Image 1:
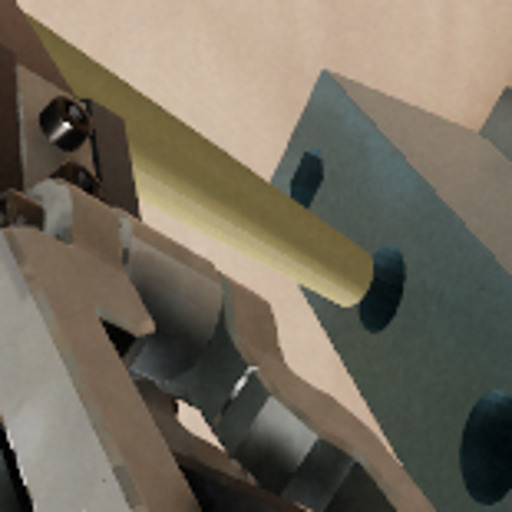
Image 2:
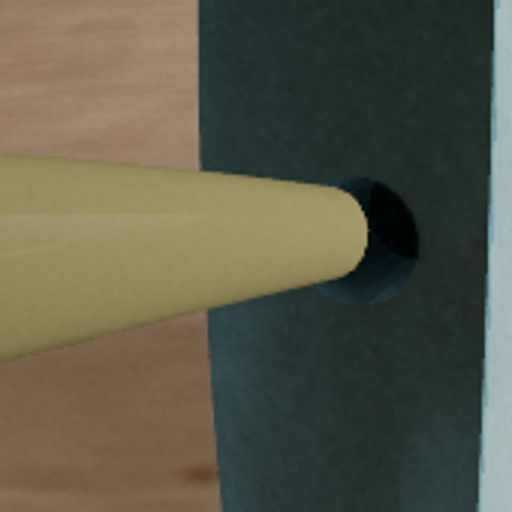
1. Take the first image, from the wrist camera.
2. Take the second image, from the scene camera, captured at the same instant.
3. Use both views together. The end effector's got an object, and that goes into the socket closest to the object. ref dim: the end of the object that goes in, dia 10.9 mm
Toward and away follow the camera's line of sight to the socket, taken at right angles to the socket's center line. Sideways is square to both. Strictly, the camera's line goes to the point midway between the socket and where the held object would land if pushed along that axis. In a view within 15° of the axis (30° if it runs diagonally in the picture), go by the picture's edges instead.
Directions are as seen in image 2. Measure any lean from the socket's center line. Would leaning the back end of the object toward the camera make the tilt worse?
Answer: No
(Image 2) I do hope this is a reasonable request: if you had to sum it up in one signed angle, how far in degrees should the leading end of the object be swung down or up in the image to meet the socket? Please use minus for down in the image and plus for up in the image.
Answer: +11°
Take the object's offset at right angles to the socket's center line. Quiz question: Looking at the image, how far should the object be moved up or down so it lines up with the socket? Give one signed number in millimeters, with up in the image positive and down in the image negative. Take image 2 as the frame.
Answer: -1.9 mm
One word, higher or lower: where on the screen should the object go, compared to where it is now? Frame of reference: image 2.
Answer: lower
